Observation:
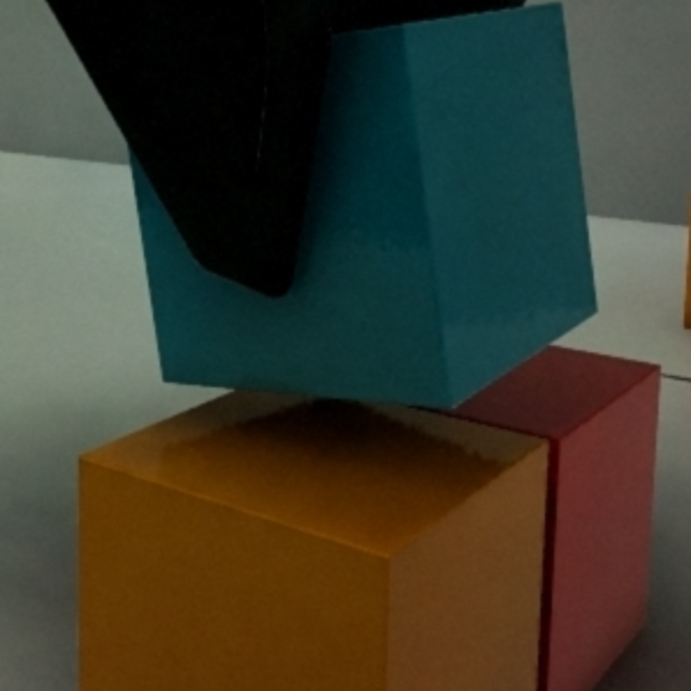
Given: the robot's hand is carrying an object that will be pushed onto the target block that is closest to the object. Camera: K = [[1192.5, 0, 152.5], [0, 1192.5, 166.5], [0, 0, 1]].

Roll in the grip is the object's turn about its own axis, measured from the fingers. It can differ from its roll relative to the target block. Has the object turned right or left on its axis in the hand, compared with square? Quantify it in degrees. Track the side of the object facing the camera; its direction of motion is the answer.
Left, 2°
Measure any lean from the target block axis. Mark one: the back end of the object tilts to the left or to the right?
left
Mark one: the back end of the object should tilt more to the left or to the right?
right
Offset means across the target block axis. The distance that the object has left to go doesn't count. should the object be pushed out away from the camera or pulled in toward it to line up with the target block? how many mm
pulled in toward the camera, 14 mm
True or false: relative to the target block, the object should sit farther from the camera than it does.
False
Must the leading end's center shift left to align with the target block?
Yes
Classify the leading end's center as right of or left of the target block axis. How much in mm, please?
Right, 7 mm
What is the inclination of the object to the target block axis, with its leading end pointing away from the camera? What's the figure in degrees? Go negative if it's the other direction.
-1
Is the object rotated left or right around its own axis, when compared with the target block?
Left
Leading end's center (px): [382, 348]
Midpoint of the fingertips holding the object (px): [330, 246]
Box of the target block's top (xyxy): [73, 373, 552, 557]
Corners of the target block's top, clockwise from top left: [73, 454], [270, 373], [552, 439], [389, 557]
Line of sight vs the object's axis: 75°
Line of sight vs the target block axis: 69°
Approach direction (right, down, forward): [0.00, 0.99, 0.13]
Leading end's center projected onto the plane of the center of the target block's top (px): [380, 412]
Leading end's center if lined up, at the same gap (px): [319, 377]
